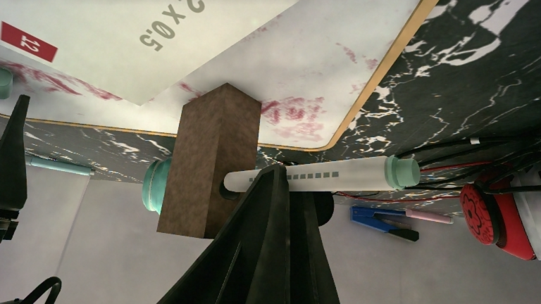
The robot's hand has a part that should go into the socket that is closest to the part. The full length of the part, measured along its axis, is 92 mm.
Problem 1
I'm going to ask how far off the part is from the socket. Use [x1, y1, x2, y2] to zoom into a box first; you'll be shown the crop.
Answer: [170, 130, 270, 230]
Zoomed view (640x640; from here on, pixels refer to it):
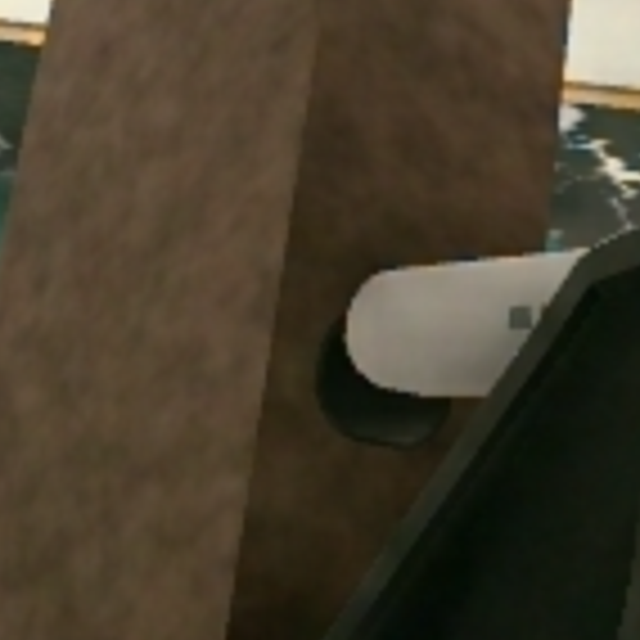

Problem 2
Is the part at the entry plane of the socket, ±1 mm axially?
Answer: no

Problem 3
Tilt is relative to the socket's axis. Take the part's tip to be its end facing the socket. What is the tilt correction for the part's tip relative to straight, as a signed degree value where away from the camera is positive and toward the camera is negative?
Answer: -4.5°

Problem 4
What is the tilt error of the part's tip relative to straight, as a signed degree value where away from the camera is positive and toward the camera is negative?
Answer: +4.5°

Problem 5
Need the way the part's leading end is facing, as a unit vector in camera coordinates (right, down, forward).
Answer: [-0.69, 0.12, 0.71]

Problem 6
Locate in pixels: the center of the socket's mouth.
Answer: x=386, y=378

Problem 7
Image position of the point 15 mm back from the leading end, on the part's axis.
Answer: x=512, y=327

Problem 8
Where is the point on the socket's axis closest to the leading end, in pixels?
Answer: x=429, y=375

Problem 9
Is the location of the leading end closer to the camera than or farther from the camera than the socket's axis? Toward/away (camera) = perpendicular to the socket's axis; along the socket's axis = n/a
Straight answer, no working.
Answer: closer

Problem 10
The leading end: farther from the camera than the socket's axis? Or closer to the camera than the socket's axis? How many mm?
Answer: closer, 3 mm

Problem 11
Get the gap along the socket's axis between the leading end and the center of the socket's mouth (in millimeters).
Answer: 6 mm

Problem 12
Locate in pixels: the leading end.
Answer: x=403, y=334

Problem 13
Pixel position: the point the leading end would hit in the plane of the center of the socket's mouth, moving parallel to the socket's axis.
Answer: x=361, y=338
